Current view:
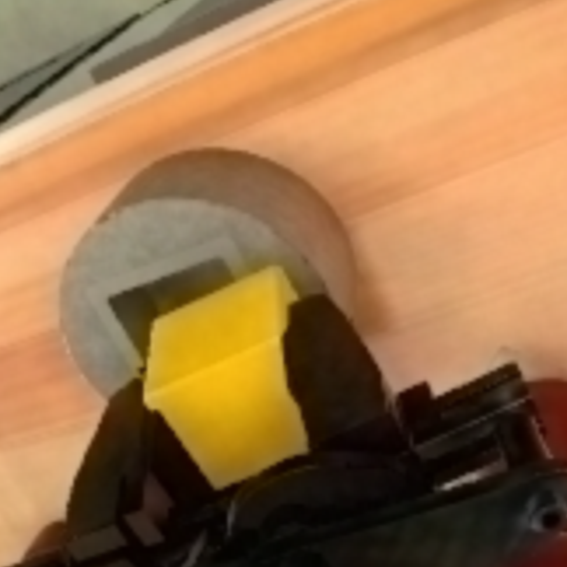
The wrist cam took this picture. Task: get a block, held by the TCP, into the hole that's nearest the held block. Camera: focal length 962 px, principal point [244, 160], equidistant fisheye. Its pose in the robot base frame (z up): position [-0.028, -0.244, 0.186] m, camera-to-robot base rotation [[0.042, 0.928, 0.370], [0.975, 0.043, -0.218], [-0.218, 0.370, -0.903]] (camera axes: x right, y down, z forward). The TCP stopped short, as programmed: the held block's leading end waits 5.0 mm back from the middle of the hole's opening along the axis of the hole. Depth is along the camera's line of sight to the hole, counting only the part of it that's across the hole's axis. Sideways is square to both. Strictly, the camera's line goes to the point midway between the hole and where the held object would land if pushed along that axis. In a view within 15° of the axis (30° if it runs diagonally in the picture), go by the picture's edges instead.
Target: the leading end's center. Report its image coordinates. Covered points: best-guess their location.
[246, 344]
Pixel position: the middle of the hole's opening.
[194, 334]
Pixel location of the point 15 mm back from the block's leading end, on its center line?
[247, 384]
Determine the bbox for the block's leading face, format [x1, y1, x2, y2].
[151, 260, 339, 420]
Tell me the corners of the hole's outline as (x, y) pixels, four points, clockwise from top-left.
[104, 298], [221, 255], [285, 369], [169, 404]
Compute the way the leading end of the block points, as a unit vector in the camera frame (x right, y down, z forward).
[-0.01, -0.36, 0.93]
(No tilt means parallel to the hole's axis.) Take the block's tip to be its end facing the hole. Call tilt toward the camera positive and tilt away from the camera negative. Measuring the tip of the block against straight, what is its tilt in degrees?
-6°
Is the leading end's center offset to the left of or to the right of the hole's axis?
Right
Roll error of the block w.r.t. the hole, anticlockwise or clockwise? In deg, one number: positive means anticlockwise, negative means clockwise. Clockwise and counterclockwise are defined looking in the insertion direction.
0
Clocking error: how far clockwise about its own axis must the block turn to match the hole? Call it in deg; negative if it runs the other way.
0
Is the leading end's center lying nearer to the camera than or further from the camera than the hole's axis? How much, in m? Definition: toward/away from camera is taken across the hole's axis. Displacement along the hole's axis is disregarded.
0.0069 m nearer
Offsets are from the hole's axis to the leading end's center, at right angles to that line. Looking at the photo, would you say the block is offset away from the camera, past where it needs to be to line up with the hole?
No
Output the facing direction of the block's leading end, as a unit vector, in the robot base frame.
[0.01, -0.23, -0.97]
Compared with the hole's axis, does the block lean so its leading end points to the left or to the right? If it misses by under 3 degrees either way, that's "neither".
Left
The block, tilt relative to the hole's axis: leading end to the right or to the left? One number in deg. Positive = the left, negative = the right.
12
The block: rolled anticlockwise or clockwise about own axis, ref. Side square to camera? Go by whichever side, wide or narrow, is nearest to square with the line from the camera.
Anticlockwise
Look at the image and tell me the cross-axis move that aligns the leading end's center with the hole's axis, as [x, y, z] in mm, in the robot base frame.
[1.8, -13.0, 0.0]
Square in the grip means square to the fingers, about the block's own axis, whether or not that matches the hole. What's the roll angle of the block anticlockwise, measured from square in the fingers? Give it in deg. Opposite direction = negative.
0
